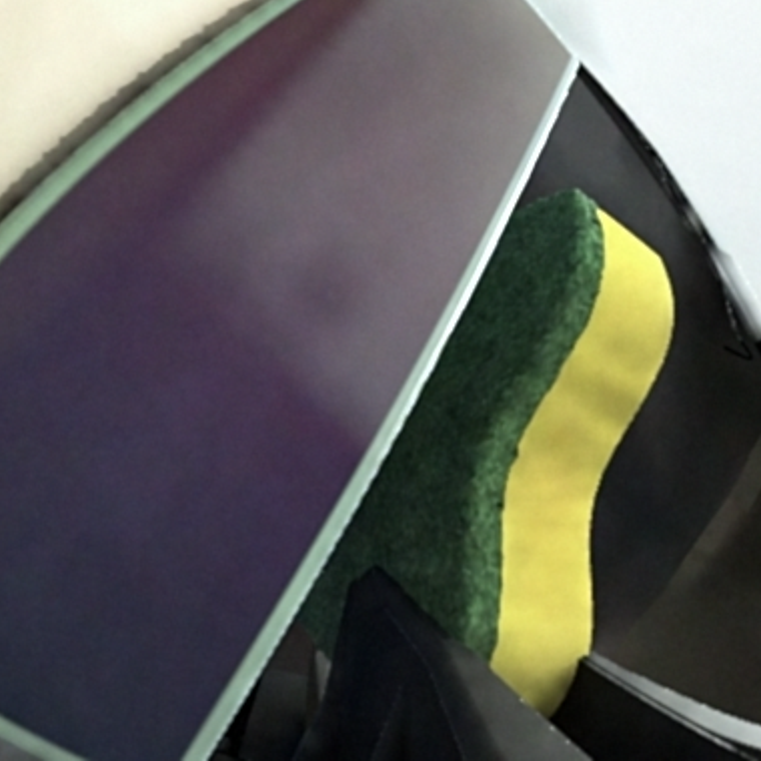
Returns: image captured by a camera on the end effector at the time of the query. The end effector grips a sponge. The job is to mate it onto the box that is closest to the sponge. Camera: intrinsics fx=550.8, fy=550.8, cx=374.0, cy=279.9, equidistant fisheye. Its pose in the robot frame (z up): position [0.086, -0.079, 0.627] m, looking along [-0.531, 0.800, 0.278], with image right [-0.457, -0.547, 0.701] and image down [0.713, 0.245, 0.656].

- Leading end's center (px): (409, 434)
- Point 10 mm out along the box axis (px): (381, 385)
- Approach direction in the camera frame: [-0.70, -0.66, -0.28]
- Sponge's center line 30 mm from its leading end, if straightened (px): (497, 503)
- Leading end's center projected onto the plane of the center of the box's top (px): (297, 342)

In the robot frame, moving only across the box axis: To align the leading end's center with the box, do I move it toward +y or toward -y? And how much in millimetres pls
-y, 19 mm

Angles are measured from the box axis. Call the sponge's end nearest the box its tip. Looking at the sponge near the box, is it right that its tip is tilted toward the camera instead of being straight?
No

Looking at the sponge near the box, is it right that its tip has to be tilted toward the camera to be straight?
Yes

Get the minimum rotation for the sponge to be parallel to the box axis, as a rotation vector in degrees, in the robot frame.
[-8, 13, 0]

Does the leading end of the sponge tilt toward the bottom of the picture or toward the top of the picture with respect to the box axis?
Down

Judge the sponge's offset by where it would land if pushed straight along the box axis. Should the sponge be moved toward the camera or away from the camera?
toward the camera

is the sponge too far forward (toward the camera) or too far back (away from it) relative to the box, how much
too far back, 19 mm

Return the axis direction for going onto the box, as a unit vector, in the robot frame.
[0.00, 0.00, -1.00]

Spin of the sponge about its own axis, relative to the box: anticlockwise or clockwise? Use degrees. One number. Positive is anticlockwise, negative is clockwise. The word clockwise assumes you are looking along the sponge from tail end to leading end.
7

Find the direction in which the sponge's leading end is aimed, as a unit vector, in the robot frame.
[0.23, 0.13, -0.96]
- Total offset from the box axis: 19 mm
